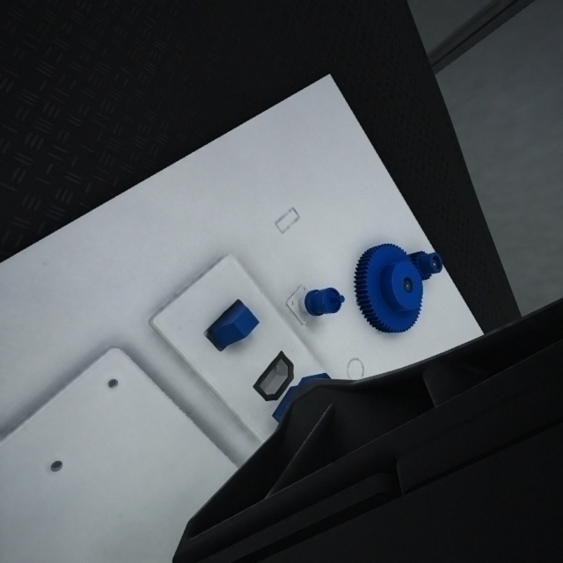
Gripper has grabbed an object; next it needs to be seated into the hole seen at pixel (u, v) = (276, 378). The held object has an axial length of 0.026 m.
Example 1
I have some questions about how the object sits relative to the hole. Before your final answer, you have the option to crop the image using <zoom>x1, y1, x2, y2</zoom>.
<zoom>190, 330, 350, 490</zoom>
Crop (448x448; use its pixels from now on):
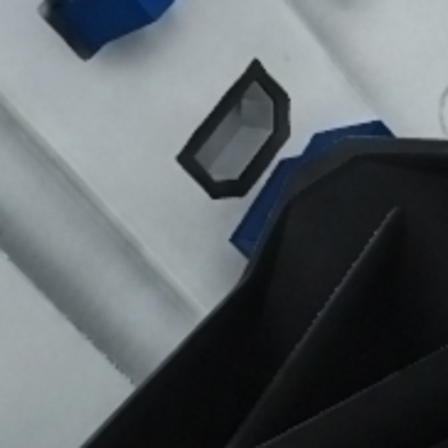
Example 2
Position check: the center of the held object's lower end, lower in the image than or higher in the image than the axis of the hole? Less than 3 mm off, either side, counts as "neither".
lower
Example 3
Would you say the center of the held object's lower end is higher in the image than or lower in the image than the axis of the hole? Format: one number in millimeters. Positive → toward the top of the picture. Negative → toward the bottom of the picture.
-11.7
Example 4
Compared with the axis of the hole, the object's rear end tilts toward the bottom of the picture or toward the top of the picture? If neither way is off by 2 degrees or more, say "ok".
up
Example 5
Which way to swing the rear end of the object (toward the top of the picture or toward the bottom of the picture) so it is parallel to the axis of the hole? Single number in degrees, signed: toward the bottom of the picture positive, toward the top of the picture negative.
12
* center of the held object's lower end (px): (271, 214)
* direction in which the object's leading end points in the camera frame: [-0.56, 0.35, 0.75]
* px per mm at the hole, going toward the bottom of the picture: 5.8
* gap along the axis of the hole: 12.7 mm
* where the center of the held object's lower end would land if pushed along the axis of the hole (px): (230, 203)
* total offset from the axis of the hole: 11.7 mm
